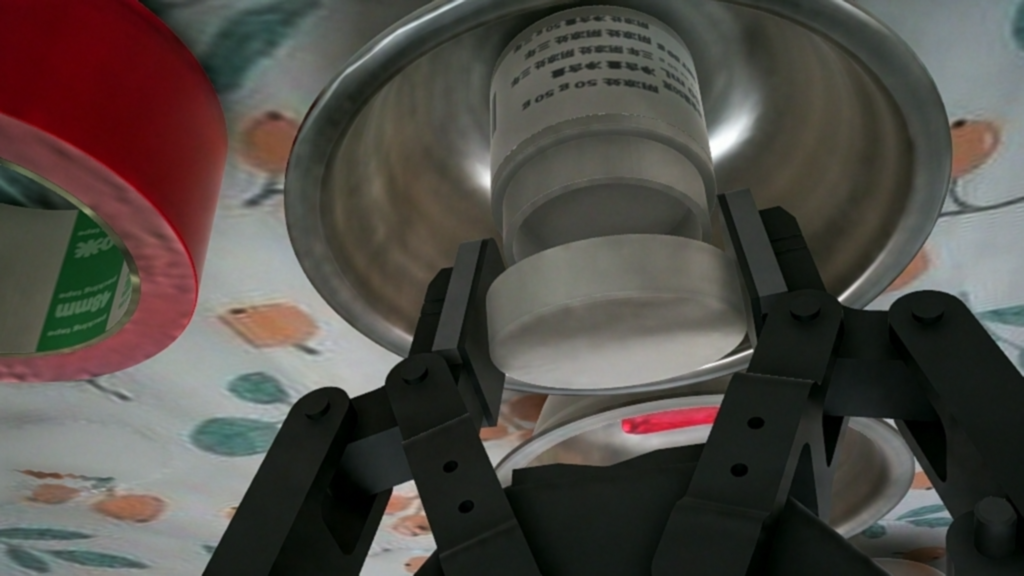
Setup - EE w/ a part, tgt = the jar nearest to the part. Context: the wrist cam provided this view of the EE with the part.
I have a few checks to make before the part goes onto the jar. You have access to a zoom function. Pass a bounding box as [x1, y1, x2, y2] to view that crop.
[490, 90, 830, 430]
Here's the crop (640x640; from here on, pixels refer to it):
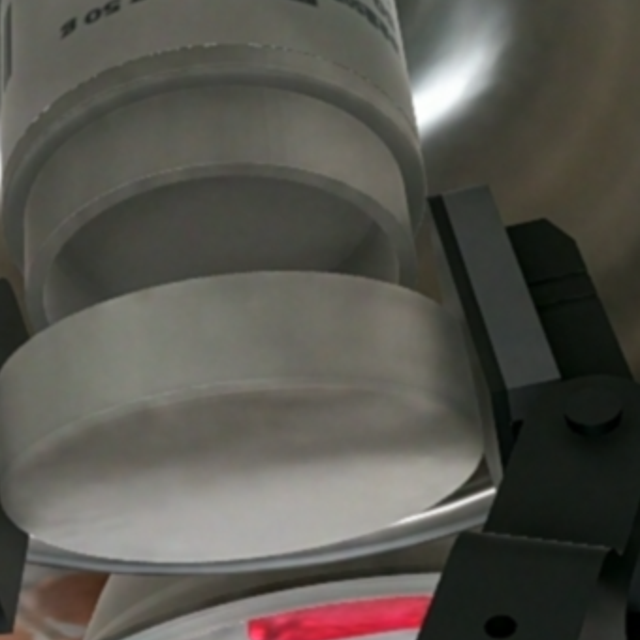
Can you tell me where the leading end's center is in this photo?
(227, 379)
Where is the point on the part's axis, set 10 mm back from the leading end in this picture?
(238, 465)
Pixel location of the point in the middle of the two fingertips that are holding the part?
(227, 314)
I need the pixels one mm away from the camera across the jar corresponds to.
5.6
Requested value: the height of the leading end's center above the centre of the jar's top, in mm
9.2 mm
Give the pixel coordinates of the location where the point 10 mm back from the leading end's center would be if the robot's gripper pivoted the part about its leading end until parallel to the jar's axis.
(234, 457)
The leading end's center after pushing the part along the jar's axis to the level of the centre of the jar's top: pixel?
(221, 312)
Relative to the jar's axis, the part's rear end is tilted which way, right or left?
right
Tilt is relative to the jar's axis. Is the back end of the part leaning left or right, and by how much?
Right, 2°
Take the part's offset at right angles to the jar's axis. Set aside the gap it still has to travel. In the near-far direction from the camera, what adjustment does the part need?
Move it nearer the camera.
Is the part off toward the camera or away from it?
away
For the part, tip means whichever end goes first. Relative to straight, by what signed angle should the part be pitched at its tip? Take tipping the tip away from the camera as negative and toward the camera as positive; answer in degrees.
-12°
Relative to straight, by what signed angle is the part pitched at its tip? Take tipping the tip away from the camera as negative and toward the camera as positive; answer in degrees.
+12°
